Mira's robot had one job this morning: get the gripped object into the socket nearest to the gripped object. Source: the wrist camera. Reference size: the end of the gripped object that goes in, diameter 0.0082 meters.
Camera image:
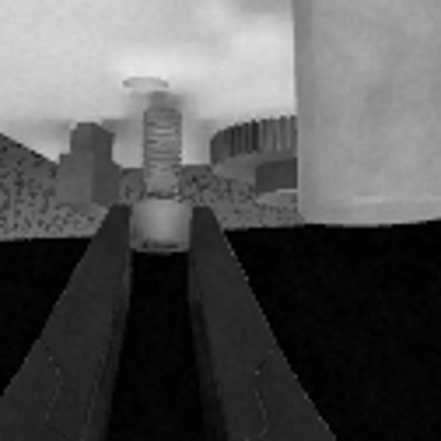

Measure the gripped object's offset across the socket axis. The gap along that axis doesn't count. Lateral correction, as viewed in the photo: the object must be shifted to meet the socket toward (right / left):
Left
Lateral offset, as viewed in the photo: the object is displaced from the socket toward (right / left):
Right
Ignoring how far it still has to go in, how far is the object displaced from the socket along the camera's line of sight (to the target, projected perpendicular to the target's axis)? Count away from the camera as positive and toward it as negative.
+8.8 mm
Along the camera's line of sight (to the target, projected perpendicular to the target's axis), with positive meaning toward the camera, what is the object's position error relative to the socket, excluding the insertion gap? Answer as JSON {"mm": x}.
{"mm": -8.8}
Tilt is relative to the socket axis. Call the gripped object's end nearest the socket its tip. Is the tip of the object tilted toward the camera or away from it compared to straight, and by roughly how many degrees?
Away from the camera, 7°
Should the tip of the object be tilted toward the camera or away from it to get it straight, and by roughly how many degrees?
Toward the camera, 7°
